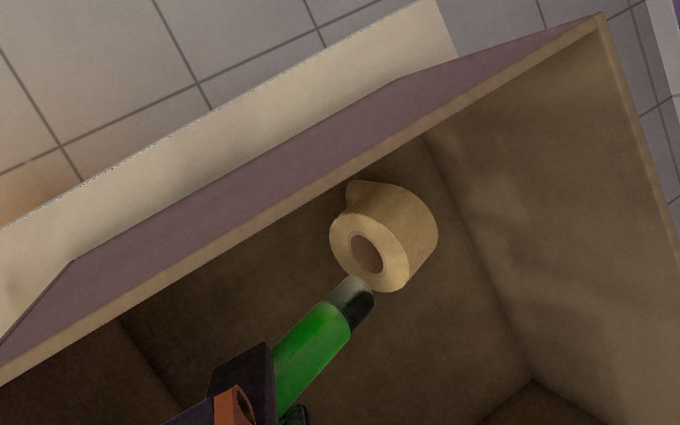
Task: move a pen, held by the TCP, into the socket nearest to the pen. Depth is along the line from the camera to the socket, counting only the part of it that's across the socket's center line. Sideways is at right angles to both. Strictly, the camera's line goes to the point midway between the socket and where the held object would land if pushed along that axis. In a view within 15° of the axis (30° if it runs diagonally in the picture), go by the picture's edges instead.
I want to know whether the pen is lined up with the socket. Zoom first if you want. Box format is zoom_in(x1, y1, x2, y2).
zoom_in(230, 200, 440, 410)
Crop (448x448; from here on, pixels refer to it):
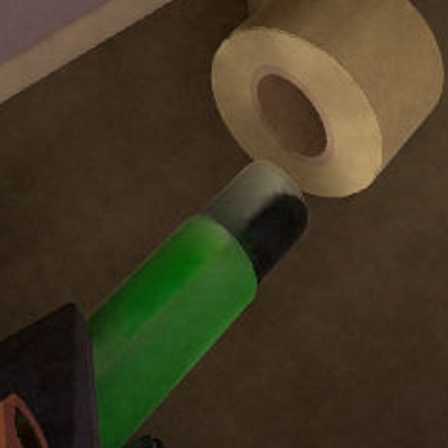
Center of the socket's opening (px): (291, 116)
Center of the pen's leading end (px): (282, 193)
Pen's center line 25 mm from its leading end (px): (207, 272)
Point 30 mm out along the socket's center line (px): (207, 202)
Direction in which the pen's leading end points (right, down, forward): [0.60, -0.50, 0.62]
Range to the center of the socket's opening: 22.6 cm
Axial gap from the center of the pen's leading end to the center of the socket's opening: 13.9 mm
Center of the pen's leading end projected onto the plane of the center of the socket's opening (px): (318, 154)
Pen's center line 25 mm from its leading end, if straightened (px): (209, 273)
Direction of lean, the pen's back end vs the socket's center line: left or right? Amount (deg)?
1 degree left
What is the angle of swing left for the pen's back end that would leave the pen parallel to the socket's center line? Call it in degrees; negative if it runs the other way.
-1
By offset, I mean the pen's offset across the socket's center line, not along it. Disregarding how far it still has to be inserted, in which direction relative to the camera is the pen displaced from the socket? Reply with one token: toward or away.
away
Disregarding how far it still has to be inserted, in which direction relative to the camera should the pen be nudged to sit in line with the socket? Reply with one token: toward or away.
toward
